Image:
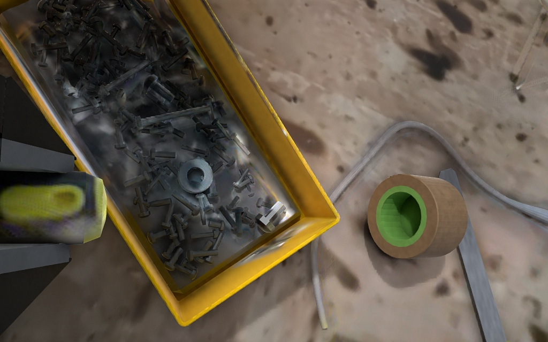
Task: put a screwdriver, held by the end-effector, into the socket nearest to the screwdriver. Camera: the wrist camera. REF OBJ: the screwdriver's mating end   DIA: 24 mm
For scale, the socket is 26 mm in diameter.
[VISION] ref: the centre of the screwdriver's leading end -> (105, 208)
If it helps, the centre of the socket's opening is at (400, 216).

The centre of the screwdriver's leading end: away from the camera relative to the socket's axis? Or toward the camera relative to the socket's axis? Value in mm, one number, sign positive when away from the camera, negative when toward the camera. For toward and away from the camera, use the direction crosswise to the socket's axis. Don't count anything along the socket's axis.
3.3
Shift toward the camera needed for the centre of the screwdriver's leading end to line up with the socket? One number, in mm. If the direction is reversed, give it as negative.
3.3
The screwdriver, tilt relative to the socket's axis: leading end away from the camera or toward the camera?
toward
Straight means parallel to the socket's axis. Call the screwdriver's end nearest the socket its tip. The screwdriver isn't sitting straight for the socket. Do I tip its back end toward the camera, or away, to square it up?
Toward
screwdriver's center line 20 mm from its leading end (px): (39, 207)
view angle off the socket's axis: 36°
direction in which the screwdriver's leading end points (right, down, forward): [0.93, 0.04, 0.37]
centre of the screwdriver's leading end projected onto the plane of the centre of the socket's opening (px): (394, 216)
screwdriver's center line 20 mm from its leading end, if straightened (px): (41, 206)
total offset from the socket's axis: 3.3 mm
